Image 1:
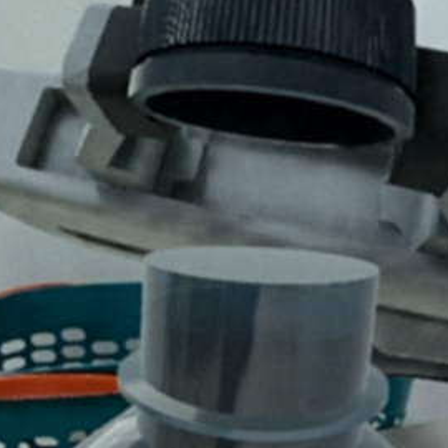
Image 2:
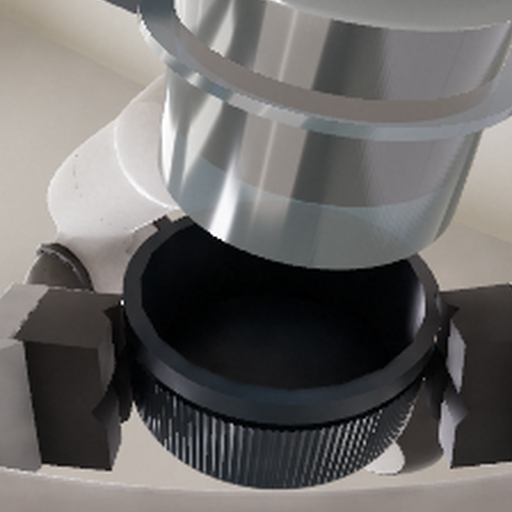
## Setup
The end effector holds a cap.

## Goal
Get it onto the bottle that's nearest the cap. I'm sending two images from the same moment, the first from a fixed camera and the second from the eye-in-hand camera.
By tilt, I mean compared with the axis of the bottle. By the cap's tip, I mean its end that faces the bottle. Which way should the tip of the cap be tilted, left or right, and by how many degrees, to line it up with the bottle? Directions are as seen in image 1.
Right, 5 degrees
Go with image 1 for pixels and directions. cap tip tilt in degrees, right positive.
-5
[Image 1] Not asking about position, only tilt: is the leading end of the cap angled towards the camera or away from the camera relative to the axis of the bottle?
Towards
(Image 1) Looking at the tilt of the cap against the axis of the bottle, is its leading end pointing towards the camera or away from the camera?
Towards
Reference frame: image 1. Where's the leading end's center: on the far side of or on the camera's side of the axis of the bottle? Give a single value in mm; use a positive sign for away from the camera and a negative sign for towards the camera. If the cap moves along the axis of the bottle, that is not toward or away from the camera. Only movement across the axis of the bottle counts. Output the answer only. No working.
-0.6
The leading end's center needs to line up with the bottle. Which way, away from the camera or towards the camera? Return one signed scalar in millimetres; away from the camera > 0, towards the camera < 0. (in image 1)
0.6
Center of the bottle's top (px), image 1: (261, 261)
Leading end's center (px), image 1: (269, 122)
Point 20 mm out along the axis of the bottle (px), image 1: (267, 117)
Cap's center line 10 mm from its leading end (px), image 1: (277, 53)
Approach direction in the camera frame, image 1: [-0.04, 1.00, 0.03]
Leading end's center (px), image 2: (283, 285)
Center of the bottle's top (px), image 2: (310, 165)
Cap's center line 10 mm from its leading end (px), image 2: (277, 341)
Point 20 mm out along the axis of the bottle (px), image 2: (280, 293)
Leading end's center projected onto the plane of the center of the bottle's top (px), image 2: (312, 163)
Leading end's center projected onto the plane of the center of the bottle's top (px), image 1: (263, 262)
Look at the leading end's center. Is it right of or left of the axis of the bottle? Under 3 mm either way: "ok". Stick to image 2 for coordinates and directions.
ok
